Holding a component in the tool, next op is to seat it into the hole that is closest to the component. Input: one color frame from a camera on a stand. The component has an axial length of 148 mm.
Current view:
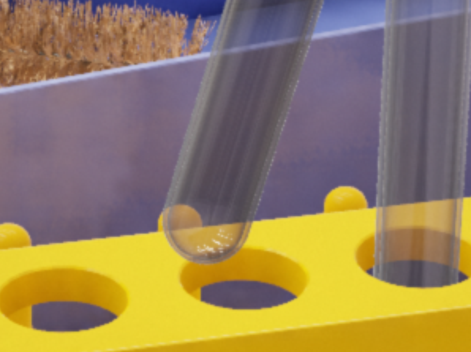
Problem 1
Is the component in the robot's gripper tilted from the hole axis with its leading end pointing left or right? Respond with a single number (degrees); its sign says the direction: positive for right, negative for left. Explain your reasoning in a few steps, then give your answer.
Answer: Leading end at (195, 255)
30 mm back along its center line: (240, 111)
If it were straight, that would be at (199, 97)
The difference has a component of 41.7 px right
At about 6.02 px/mm, that's 41.7 / 6.02 = 6.9 mm
Its top leans asin(6.9 / 30) = 13° that way, so its leading end points left
=> -13
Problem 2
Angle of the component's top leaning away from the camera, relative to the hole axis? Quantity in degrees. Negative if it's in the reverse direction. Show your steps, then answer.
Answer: If it were straight, the component would be seen about 61° from end-on
It's seen about 56° from end-on
Its top leans 61 - 56 = 5° toward the camera, so its leading end points away from the camera
=> -5
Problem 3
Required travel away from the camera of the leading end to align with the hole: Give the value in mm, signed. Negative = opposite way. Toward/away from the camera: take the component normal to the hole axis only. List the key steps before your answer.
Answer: Leading end at (195, 255), hole at (243, 276)
Gap along the axis ≈ 5.9 mm
Pushed straight in, it lands at (195, 285)
Its miss has a component of 9.3 px toward the camera
Scale that way ≈ 2.85 px/mm
Offset = 9.3 / 2.85 = 3.3 mm
=> 3.3
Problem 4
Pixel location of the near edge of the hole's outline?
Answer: (243, 308)
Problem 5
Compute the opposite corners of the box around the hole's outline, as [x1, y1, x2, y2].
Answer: [180, 246, 306, 308]
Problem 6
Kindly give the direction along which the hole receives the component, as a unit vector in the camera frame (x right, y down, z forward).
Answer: [-0.05, 0.89, 0.45]
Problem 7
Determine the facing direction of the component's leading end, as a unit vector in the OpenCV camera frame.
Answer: [-0.28, 0.82, 0.51]
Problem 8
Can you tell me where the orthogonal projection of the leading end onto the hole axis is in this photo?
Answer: (244, 247)
